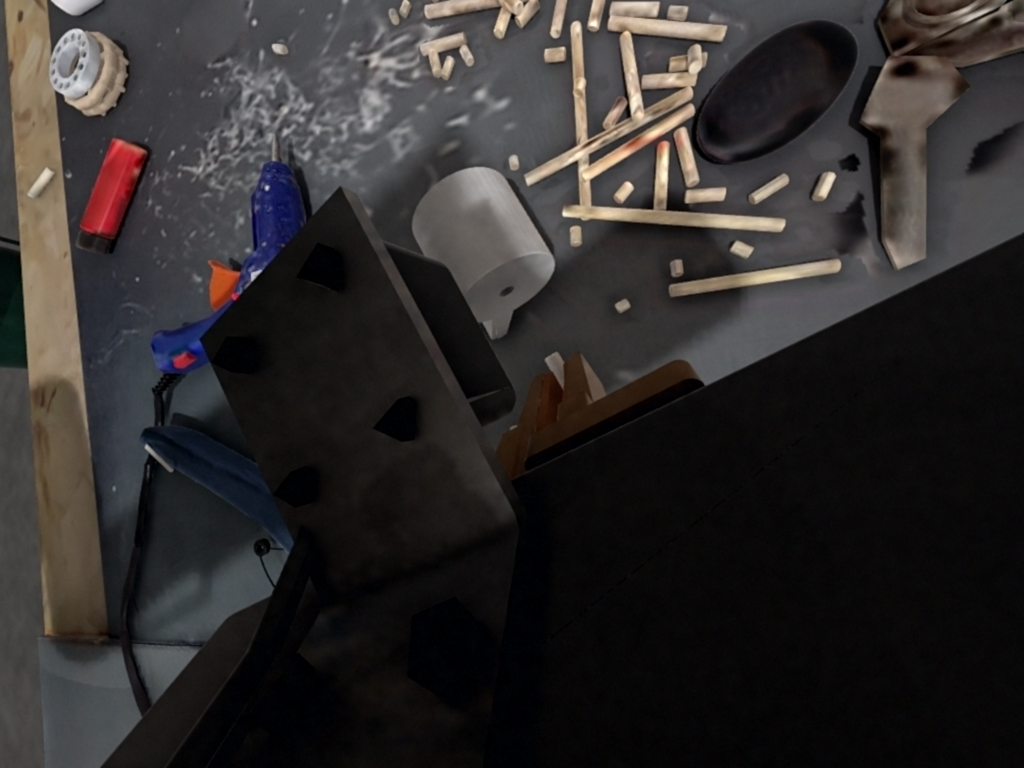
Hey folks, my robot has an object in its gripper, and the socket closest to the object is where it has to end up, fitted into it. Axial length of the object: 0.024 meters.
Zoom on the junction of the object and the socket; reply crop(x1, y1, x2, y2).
crop(460, 240, 640, 420)
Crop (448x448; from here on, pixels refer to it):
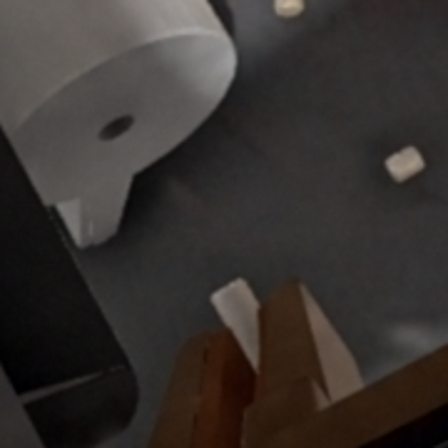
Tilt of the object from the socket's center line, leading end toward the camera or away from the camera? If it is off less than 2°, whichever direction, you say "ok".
toward
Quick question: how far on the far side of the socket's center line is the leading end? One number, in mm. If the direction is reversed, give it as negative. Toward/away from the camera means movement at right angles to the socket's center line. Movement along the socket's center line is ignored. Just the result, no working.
-6.1
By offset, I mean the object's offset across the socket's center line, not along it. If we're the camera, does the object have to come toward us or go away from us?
away from us
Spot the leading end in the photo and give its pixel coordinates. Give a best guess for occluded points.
(226, 287)
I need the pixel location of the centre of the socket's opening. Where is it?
(116, 128)
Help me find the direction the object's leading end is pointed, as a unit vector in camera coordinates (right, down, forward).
[-0.50, -0.87, 0.06]
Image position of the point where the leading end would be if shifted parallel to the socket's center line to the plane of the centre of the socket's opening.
(120, 104)
